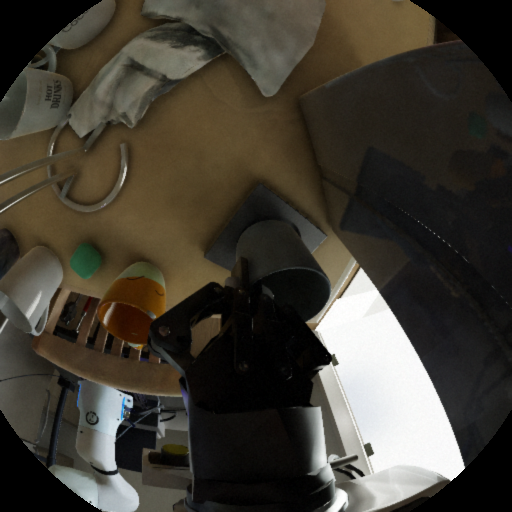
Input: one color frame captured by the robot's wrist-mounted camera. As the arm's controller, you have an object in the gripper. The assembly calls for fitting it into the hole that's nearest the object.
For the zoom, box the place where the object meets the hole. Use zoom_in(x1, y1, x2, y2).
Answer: zoom_in(190, 160, 360, 330)
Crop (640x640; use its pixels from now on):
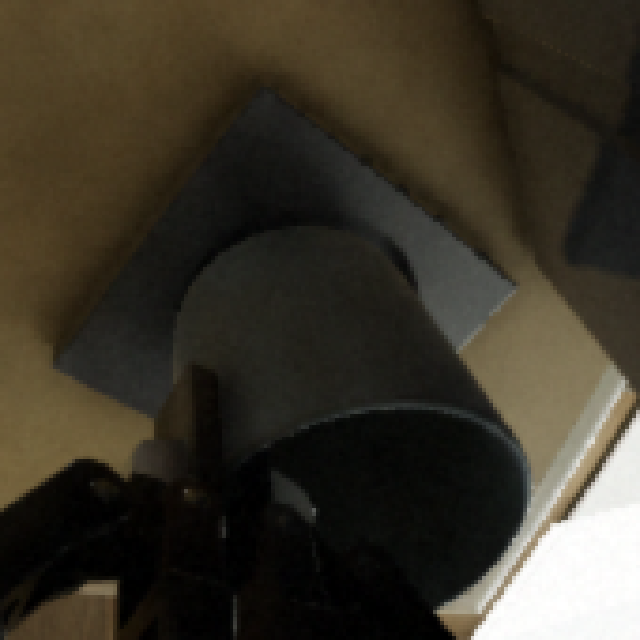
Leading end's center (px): (294, 332)
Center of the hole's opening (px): (301, 325)
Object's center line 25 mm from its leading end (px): (310, 379)
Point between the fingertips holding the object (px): (207, 402)
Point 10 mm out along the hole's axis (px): (307, 340)
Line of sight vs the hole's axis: 33°
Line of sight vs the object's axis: 36°
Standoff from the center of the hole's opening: 11.5 mm
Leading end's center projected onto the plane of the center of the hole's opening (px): (288, 314)
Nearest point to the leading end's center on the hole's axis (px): (308, 343)
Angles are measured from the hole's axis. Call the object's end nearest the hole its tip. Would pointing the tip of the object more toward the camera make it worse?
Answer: Yes
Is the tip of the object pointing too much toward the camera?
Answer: Yes
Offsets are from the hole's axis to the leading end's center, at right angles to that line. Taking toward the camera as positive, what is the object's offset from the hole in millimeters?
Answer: 5.8 mm
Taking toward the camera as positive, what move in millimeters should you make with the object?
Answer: -5.8 mm
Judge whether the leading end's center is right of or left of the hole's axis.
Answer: Left
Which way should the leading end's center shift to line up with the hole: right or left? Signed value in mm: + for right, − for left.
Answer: 2.8
